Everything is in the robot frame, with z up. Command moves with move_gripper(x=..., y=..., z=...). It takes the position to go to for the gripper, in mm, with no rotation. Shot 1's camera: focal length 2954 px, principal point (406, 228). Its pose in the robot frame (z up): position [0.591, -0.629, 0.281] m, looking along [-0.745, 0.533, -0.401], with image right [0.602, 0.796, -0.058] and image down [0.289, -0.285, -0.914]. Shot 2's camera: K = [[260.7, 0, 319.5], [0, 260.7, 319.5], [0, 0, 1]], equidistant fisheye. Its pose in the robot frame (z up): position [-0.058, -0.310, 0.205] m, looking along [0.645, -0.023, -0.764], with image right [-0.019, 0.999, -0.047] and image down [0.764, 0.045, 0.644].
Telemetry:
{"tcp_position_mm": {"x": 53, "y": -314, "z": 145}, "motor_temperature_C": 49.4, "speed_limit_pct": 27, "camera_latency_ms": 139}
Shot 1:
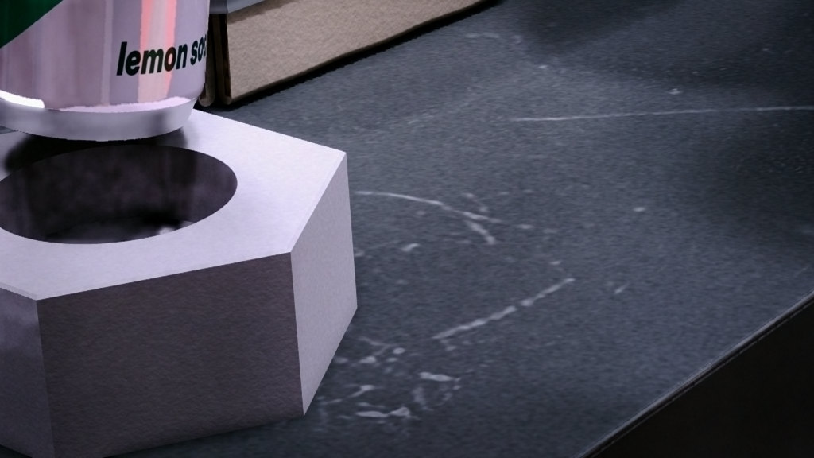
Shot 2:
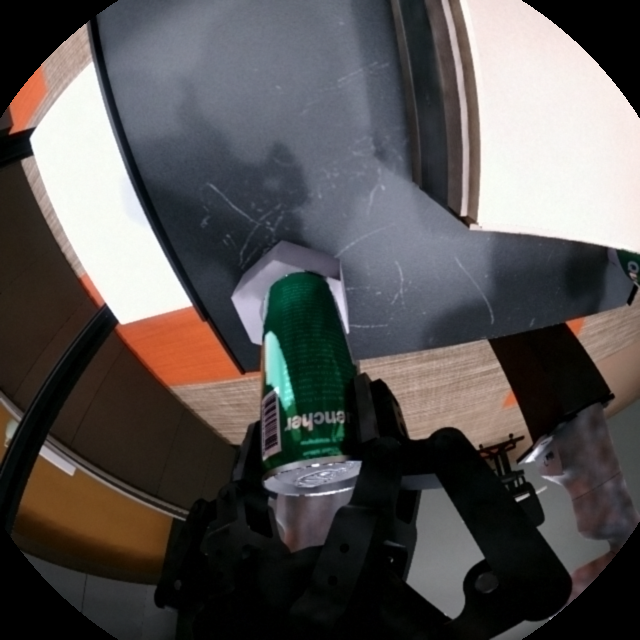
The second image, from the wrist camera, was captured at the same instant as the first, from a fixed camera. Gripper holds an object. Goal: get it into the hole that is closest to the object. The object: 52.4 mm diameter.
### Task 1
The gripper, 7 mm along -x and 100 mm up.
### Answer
move_gripper(x=46, y=-314, z=245)
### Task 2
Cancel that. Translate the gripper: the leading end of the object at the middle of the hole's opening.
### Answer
move_gripper(x=78, y=-323, z=136)
